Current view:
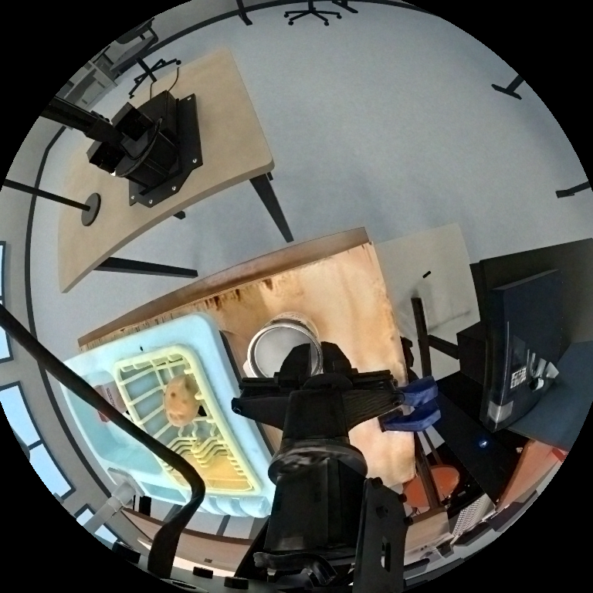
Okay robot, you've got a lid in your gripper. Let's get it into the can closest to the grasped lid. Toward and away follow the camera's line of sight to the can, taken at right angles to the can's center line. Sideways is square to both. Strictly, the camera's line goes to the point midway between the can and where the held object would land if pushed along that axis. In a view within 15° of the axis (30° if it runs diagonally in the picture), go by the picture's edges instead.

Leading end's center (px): [285, 356]
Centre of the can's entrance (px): [286, 350]
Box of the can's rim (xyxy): [254, 318, 318, 380]
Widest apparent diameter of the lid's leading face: 65 px
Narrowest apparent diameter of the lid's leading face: 58 px
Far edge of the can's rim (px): [273, 377]
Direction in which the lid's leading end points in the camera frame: [0.08, -0.12, 0.99]
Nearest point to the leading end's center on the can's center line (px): [284, 354]
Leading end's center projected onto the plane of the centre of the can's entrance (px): [287, 352]
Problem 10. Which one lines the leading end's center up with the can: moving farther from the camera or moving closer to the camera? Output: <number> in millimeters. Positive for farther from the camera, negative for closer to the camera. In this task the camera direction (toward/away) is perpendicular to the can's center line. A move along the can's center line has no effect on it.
-1
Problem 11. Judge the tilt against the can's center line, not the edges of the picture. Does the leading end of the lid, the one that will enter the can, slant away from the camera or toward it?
toward
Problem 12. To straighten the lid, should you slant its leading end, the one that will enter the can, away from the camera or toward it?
away
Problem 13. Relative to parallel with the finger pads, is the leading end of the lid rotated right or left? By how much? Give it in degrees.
Unclear from this view: probably between 25° left and 4° right. A closer look or another angle would help.
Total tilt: 5°
